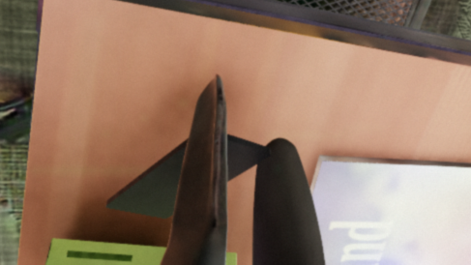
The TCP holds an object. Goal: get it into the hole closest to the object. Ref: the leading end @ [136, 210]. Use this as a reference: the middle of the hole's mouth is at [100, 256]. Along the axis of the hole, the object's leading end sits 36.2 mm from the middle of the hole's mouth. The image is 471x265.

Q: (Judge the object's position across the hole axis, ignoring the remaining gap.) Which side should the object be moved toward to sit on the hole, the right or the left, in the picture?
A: left
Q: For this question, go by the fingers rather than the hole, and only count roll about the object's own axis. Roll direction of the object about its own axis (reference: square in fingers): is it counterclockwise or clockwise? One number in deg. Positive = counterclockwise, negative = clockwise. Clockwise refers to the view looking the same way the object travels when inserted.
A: 1
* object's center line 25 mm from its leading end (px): [169, 188]
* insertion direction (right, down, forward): [-0.37, 0.62, 0.70]
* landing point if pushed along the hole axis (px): [122, 242]
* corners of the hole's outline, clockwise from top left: [67, 250], [132, 255], [131, 261], [66, 257]
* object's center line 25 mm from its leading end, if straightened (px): [148, 183]
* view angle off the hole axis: 17°
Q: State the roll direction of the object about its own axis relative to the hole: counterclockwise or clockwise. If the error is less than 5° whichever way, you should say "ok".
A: ok
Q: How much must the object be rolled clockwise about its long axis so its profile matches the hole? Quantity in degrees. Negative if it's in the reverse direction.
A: 2
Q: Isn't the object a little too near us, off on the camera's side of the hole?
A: No
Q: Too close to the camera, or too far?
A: Too far.
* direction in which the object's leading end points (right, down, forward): [-0.63, 0.51, 0.59]
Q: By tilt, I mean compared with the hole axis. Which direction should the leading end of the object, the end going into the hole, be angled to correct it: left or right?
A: right
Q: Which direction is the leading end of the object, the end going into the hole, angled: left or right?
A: left
